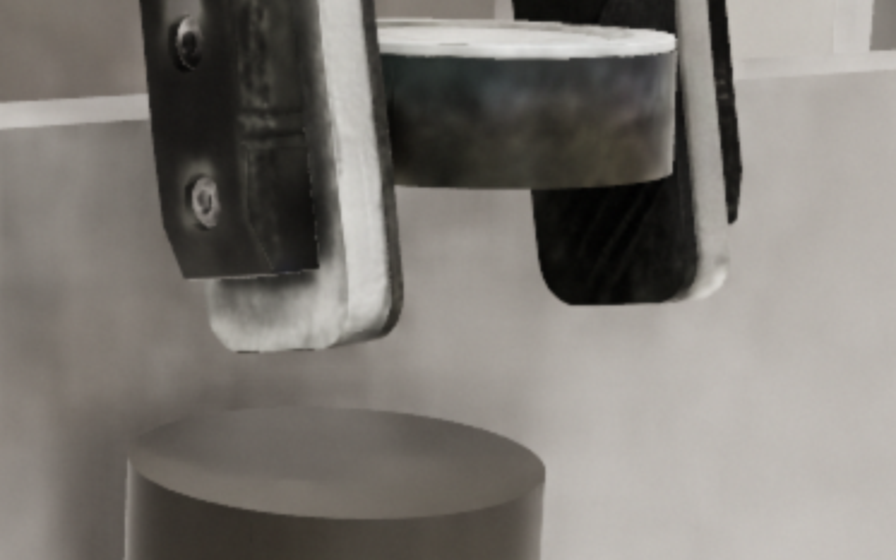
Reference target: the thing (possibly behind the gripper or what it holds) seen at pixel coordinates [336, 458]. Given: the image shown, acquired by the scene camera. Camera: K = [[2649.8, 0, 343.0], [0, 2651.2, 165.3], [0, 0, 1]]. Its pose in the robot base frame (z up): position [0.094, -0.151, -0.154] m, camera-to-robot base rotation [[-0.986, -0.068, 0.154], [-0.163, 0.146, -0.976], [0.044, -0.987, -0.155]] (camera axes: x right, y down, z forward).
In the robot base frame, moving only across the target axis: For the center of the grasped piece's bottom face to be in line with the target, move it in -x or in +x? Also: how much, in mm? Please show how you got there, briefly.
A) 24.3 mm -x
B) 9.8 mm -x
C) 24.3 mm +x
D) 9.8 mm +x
Move right ≈ -11.0 mm, along [-0.99, -0.13, 0.00]
Move away from the camera ≈ -8.3 mm, along [0.13, -0.99, 0.00]
x: -11.0 × -0.99 + -8.3 × 0.13 = 9.8 mm
Answer: D
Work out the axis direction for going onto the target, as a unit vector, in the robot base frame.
[0.00, 0.00, -1.00]
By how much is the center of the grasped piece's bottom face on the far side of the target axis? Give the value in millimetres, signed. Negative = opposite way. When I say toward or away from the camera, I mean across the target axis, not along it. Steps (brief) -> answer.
Leading end at (464, 164), target at (336, 458)
Gap along the axis ≈ 27.8 mm
Pushed straight on, it lands at (450, 441)
Its miss has a component of 22.0 px away from the camera
Scale that way ≈ 2.66 px/mm
Offset = 22.0 / 2.66 = 8.3 mm
Answer: 8.3
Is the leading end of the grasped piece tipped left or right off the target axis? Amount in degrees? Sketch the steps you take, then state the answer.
Leading end at (464, 164)
10 mm back along its center line: (467, 61)
If it were straight, that would be at (469, 62)
The difference has a component of 2.7 px left
At about 10.33 px/mm, that's 2.7 / 10.33 = 0.3 mm
Its upper end leans asin(0.3 / 10) = 2° that way, so its leading end points right
Answer: 2 deg right
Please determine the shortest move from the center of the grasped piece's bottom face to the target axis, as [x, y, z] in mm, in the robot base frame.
[9.8, 9.6, 0.0]
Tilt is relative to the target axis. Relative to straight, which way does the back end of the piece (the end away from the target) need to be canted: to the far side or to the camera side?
Camera side
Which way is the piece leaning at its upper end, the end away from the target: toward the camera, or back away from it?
Back away from it
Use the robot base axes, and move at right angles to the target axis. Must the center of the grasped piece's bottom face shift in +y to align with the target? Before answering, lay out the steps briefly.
Move right ≈ -11.0 mm, along [-0.99, -0.13, 0.00]
Move away from the camera ≈ -8.3 mm, along [0.13, -0.99, 0.00]
y: -11.0 × -0.13 + -8.3 × -0.99 = 9.6 mm
Answer: yes
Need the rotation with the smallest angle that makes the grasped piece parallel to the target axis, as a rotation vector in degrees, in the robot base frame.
[-2, -2, 0]
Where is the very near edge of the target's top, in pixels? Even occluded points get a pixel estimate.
(329, 518)
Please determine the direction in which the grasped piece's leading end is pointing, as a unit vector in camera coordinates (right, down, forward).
[-0.02, 0.99, 0.11]
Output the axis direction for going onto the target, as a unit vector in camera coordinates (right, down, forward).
[-0.04, 0.99, 0.15]
